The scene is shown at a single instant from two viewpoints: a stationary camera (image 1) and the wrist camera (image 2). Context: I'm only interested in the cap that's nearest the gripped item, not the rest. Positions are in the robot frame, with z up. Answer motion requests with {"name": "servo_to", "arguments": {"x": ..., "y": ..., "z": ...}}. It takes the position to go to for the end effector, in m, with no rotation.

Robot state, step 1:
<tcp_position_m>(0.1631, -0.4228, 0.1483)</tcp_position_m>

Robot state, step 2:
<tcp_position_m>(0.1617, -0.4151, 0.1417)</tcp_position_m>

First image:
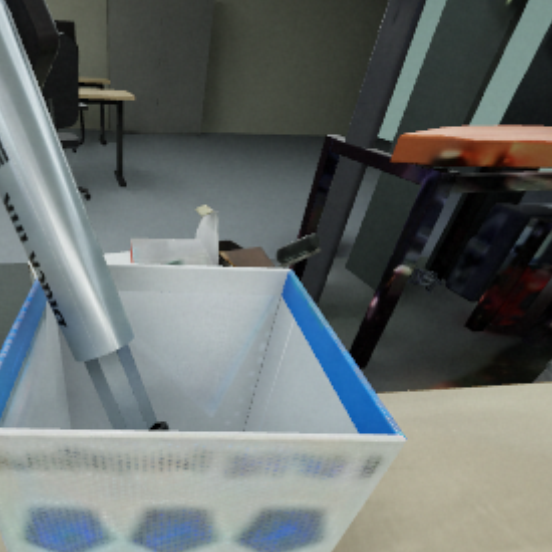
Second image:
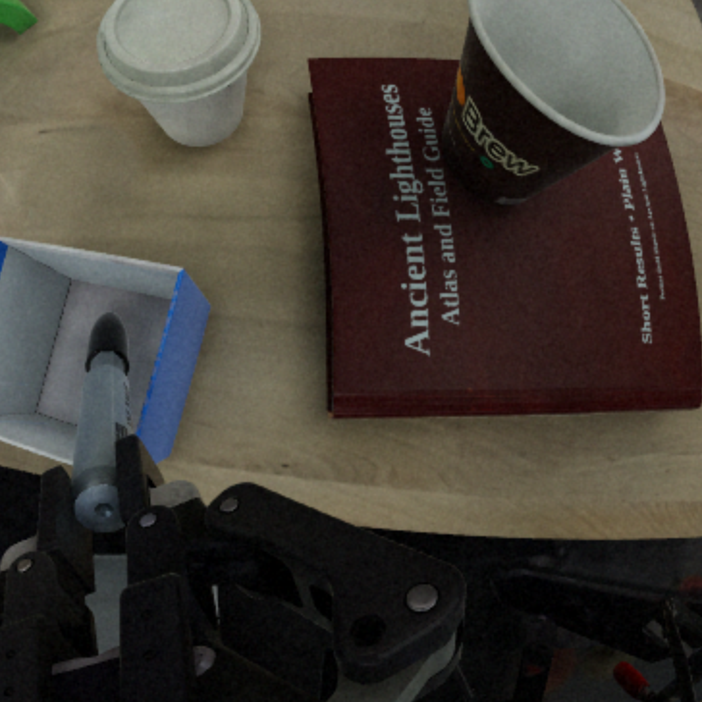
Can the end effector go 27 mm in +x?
{"name": "servo_to", "arguments": {"x": 0.1887, "y": -0.4151, "z": 0.1417}}
